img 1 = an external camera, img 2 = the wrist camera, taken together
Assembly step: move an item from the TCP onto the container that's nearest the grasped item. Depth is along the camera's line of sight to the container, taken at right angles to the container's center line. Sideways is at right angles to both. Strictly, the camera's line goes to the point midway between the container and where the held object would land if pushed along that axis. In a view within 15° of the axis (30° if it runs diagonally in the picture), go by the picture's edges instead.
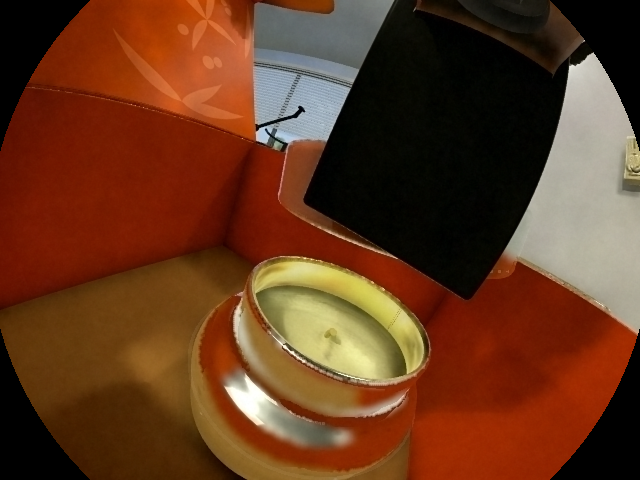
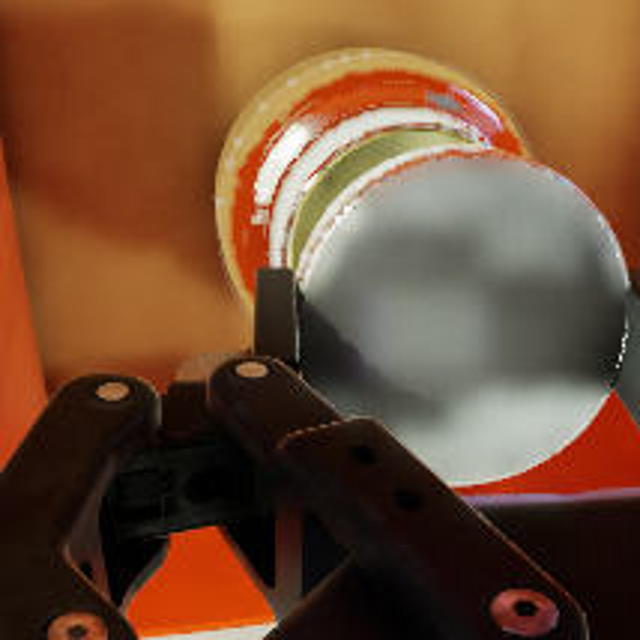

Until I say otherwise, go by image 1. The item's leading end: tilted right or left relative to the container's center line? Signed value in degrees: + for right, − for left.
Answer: 8

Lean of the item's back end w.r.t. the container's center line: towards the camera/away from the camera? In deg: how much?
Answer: Towards, 7°

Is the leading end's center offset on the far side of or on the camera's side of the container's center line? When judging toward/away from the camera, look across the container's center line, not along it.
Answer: Far side

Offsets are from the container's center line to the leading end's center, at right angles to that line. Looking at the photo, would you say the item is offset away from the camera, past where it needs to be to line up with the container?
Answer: Yes
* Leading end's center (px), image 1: x=399, y=219
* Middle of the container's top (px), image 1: x=347, y=304
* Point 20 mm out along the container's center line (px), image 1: x=378, y=243
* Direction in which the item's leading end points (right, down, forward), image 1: [-0.20, 0.92, 0.34]
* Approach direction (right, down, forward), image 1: [-0.37, 0.89, 0.26]
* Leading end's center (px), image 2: x=456, y=309
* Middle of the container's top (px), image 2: x=413, y=253
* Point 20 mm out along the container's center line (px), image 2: x=439, y=283
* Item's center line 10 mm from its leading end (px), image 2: x=466, y=321
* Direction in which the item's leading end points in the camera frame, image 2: [0.00, -0.19, 0.98]
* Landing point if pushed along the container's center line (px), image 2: x=418, y=264
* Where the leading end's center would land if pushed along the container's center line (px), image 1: x=355, y=306
